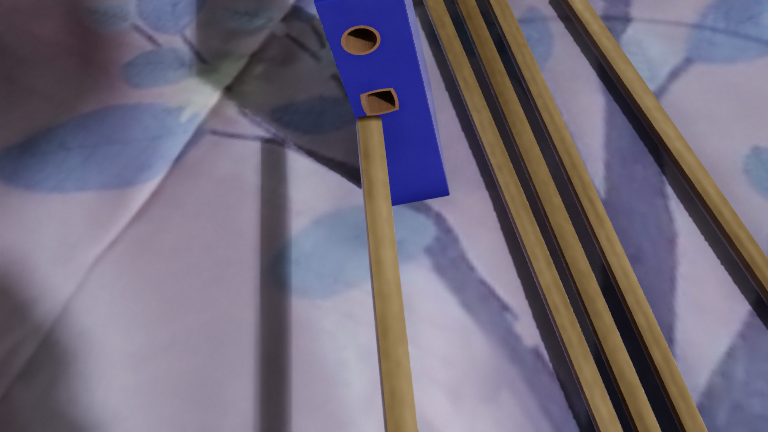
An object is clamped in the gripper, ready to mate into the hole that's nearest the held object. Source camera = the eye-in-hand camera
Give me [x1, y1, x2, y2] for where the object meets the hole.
[280, 30, 450, 200]
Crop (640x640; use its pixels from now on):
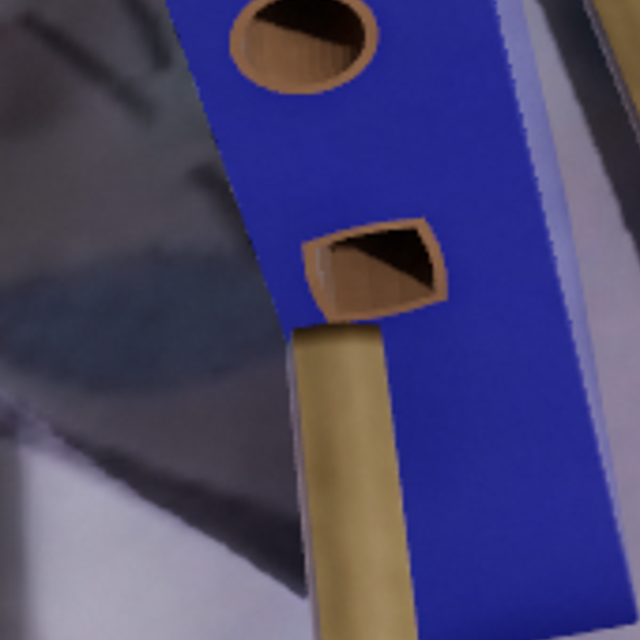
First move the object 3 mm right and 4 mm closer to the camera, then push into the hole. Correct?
Not yet. That move goes the wrong way. Turn the object 13° counterclockwise, as seen from its rear end. Move the object 3 mm right and 4 mm farther from the camera. Then push it straight in.
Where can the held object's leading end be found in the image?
(334, 346)
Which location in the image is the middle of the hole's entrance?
(375, 271)
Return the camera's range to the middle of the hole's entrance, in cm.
19.3 cm
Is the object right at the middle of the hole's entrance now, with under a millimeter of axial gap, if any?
no
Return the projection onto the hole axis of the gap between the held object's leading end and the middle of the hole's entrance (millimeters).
9
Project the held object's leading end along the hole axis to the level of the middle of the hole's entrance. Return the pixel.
(322, 237)
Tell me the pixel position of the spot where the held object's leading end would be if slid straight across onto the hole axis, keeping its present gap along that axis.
(389, 379)
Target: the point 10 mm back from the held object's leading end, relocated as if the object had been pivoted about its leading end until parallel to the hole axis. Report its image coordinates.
(348, 476)
